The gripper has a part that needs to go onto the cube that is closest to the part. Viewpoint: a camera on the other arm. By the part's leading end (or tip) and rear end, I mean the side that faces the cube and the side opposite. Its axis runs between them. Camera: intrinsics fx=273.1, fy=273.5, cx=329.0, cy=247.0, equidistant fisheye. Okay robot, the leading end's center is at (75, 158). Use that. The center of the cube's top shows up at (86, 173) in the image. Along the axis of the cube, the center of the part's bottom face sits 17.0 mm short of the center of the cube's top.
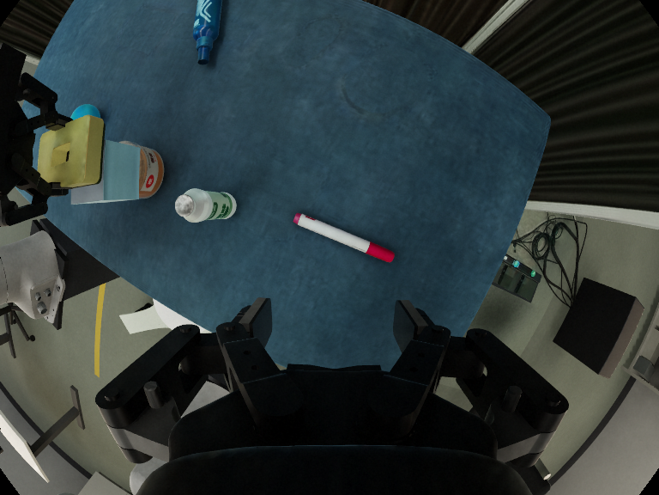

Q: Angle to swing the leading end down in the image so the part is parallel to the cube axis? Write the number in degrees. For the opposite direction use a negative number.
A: 0
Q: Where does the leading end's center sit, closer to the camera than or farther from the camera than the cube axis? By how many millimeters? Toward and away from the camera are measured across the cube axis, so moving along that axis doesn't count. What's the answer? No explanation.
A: farther, 4.9 mm
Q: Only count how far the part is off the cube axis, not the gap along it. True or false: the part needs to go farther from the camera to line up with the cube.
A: False
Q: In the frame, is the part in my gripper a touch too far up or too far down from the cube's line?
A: up
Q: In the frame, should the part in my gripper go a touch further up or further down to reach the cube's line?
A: down
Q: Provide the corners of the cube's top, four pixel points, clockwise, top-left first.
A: (72, 149), (105, 138), (103, 200), (70, 204)
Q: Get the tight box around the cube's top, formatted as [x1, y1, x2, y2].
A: [70, 138, 105, 204]
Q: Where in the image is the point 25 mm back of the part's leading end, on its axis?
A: (60, 157)
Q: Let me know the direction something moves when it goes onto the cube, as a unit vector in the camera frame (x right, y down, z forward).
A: [0.01, -0.16, 0.99]
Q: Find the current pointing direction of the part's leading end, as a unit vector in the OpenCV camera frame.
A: [0.01, -0.16, 0.99]
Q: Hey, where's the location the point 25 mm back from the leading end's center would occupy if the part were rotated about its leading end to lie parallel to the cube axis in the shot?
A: (60, 157)
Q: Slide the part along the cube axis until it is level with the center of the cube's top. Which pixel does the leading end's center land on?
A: (85, 160)
